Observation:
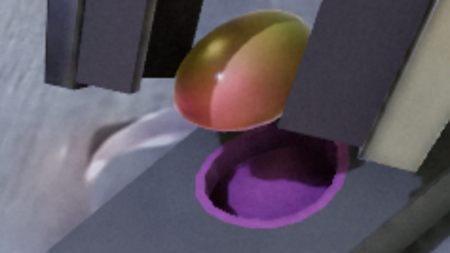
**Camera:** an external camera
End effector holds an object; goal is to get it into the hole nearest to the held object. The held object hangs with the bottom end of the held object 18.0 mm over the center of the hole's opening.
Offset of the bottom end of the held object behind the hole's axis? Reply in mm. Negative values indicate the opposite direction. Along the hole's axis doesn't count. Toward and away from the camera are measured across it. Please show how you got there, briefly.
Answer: Leading end at [245, 88], hole at [269, 168]
Gap along the axis ≈ 18.0 mm
Pushed straight in, it lands at [254, 167]
Its miss has a component of 2.7 px away from the viewer
Scale that way ≈ 4.45 px/mm
Offset = 2.7 / 4.45 = 0.6 mm
Answer: 0.6
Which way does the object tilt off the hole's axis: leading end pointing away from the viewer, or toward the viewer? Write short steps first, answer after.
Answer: If it were straight, the object would be seen about 49° from end-on
It's seen about 52° from end-on
Its tail end leans 52 - 49 = 3° away from the viewer, so its leading end points toward the viewer
Answer: Toward
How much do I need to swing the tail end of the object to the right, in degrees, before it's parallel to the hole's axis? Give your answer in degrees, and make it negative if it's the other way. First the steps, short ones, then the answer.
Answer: Leading end at [245, 88]
10 mm back along its center line: [240, 25]
If it were straight, that would be at [238, 28]
The difference has a component of 2.5 px to the right
At about 8.71 px/mm, that's 2.5 / 8.71 = 0.3 mm
Its tail end leans asin(0.3 / 10) = 2° that way, so its leading end points to the left
Answer: -2
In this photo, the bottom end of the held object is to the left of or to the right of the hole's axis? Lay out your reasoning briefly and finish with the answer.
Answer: Leading end at [245, 88], hole at [269, 168]
Gap along the axis ≈ 18.0 mm
Pushed straight in, it lands at [254, 167]
Its miss has a component of 14.3 px to the left
Scale that way ≈ 6.47 px/mm
Offset = 14.3 / 6.47 = 2.2 mm
Answer: Left
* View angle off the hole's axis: 40°
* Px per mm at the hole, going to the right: 6.6
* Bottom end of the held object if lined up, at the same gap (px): [262, 87]
